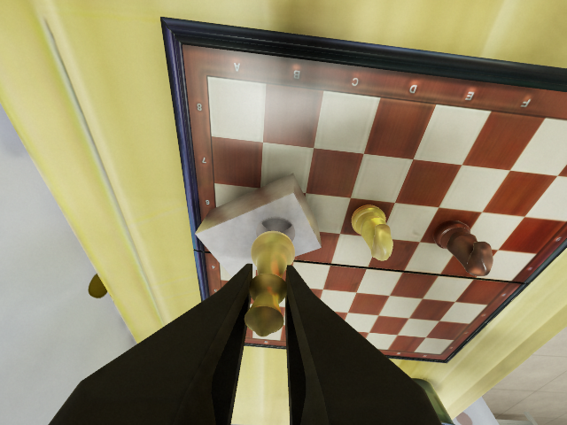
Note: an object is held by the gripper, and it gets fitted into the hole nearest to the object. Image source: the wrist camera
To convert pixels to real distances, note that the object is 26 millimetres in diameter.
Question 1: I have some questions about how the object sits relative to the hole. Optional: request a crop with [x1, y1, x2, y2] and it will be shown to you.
[140, 160, 360, 380]
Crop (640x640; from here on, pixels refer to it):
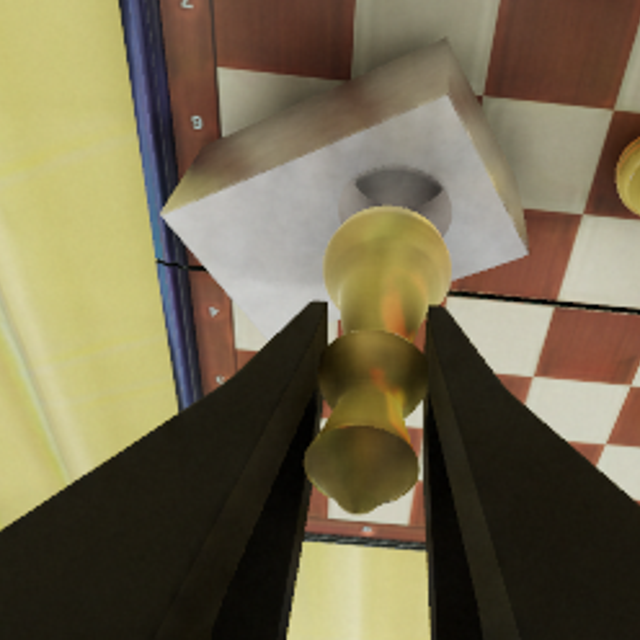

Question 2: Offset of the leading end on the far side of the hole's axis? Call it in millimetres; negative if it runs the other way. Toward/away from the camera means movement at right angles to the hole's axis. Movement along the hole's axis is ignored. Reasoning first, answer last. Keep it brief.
Leading end at (388, 255), hole at (395, 213)
Gap along the axis ≈ 17.2 mm
Pushed straight in, it lands at (394, 207)
Its miss has a component of 6.0 px nearer to the camera
Scale that way ≈ 3.47 px/mm
Offset = 6.0 / 3.47 = 1.7 mm
Answer: -1.7

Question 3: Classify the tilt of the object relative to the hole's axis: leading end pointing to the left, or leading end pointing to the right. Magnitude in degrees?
right, 1 degree

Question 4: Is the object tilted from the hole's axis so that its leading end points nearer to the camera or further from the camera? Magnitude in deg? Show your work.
If it were straight, the object would be seen about 41° from end-on
It's seen about 35° from end-on
Its rear end leans 41 - 35 = 6° nearer to the camera, so its leading end points further from the camera
Answer: further, 6 degrees
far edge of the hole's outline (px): (390, 257)
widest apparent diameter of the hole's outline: 115 px
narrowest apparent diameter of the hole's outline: 92 px
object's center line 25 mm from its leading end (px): (378, 337)
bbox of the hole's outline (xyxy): [337, 164, 452, 257]
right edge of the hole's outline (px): (451, 218)
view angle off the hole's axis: 37 degrees
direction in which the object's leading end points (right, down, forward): [0.03, -0.42, 0.91]
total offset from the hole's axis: 1.8 mm
